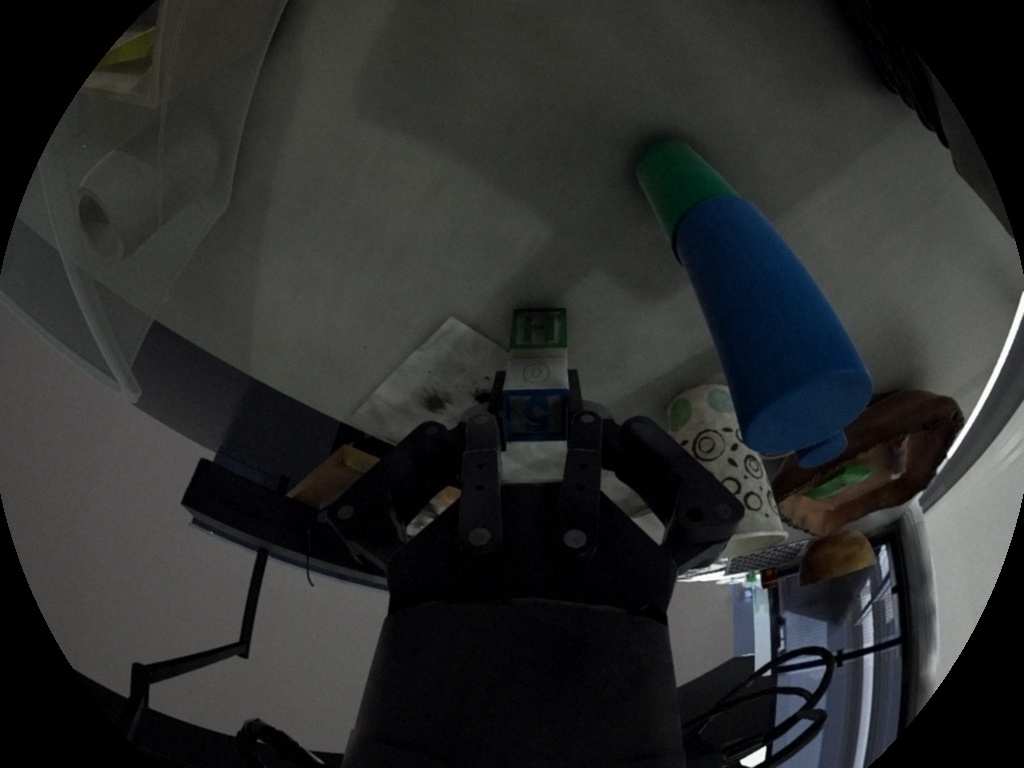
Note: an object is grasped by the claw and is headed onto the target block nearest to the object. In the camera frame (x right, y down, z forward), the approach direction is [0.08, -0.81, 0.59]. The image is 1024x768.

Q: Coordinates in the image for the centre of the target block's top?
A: (539,367)
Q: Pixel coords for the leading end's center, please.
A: (538,383)
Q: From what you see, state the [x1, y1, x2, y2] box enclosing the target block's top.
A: [508, 348, 567, 384]
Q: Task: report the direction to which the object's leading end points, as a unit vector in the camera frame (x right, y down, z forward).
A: [0.08, -0.53, 0.85]
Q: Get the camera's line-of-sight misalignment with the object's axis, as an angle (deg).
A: 31.7
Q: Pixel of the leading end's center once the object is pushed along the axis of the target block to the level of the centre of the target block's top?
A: (538,371)
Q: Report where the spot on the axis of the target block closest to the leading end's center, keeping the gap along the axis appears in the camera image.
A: (539,379)
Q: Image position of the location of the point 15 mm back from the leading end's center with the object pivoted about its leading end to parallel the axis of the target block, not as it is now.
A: (536,407)
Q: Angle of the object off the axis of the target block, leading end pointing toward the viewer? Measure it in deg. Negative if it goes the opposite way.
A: -21.9
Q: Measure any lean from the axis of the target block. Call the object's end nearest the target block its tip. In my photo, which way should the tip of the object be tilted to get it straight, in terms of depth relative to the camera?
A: Toward the camera
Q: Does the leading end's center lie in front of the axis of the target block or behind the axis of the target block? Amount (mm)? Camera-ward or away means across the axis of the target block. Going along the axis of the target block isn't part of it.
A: 3.4 mm behind
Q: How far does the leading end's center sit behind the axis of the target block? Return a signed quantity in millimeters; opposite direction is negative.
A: 3.4
